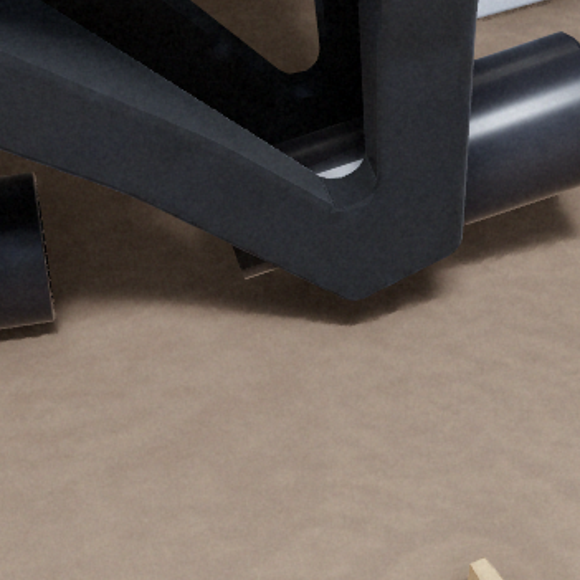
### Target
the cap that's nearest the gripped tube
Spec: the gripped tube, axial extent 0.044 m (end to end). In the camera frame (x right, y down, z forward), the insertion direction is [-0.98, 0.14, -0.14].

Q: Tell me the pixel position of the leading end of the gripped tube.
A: [226, 223]
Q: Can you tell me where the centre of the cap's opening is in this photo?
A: [44, 246]
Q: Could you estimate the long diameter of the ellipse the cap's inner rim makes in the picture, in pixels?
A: 132 px
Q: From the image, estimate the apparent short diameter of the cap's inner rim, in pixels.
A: 2 px
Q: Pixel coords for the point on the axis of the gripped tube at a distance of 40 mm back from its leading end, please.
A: [557, 113]
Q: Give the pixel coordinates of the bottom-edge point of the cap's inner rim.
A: [54, 312]
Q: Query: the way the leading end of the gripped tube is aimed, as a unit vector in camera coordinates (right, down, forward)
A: [-0.95, 0.32, 0.02]
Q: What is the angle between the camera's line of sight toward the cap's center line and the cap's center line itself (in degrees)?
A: 89 deg
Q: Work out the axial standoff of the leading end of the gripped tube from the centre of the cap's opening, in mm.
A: 20.9 mm
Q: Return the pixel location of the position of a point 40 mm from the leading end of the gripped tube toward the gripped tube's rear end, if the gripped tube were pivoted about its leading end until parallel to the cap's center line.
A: [555, 176]
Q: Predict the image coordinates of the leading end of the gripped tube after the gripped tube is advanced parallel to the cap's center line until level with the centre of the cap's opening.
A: [44, 249]
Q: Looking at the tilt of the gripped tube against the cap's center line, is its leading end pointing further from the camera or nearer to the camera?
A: further
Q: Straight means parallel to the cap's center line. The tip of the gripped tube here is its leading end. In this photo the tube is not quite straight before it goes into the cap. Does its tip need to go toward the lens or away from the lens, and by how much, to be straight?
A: Toward the lens, 9°
